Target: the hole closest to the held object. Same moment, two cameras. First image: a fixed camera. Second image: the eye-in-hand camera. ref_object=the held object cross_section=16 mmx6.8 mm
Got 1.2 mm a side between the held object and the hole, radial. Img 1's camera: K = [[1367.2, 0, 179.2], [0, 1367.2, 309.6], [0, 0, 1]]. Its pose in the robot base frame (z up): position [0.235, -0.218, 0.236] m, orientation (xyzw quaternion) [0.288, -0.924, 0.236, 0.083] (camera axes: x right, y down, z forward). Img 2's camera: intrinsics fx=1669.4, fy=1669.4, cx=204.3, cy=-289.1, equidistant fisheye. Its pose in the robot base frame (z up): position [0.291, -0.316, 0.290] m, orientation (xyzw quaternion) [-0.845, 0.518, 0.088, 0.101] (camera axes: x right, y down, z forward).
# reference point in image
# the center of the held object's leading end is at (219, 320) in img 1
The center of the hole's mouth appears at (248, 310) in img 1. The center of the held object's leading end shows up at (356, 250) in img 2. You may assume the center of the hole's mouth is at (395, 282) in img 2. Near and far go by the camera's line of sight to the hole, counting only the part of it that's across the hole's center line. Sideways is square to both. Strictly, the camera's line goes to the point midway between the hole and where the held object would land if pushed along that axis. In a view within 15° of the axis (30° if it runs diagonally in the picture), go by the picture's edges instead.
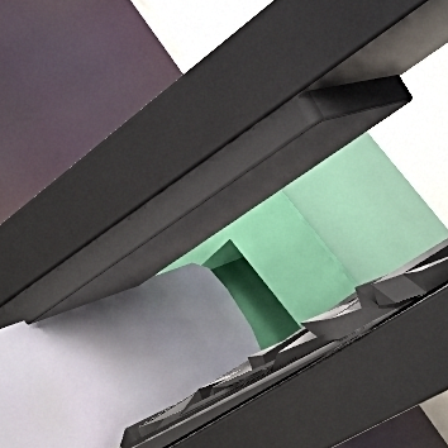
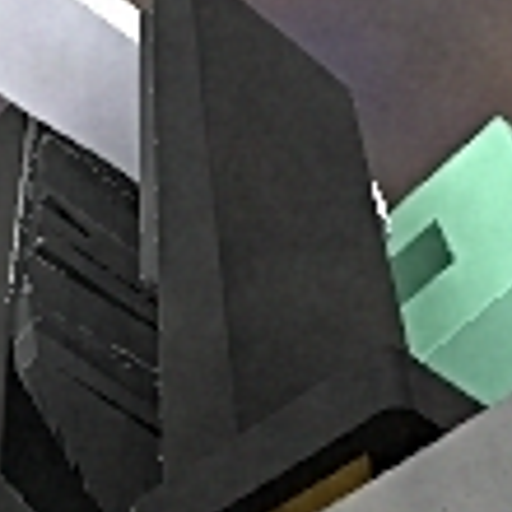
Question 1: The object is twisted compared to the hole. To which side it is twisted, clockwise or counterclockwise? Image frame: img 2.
Clockwise
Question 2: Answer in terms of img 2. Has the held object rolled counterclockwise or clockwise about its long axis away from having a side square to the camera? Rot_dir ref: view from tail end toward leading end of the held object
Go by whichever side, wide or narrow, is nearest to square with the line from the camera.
clockwise
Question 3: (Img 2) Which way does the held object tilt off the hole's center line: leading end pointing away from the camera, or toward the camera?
away
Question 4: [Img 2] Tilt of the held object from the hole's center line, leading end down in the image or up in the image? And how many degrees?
1 degree up
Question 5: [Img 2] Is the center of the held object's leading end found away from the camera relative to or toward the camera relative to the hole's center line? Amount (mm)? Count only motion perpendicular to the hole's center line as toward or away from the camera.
0 mm
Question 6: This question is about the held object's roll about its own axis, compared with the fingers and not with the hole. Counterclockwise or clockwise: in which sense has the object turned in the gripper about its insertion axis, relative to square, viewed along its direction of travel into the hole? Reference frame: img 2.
Counterclockwise
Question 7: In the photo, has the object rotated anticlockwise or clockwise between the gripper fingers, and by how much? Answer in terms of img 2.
It has rotated 2° anticlockwise between the fingers.
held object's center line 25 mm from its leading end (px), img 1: (140, 357)
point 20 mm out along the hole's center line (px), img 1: (186, 340)
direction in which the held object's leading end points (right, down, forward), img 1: [0.40, -0.17, 0.90]
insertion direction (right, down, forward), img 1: [0.44, -0.19, 0.88]
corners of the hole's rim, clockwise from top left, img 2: (337, 303), (436, 218), (455, 260), (353, 346)
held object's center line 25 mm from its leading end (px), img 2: (227, 162)
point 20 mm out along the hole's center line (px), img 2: (296, 212)
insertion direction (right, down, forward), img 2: [0.69, 0.63, 0.36]
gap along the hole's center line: 8 mm
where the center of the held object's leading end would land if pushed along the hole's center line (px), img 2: (397, 278)
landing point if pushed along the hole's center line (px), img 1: (244, 309)
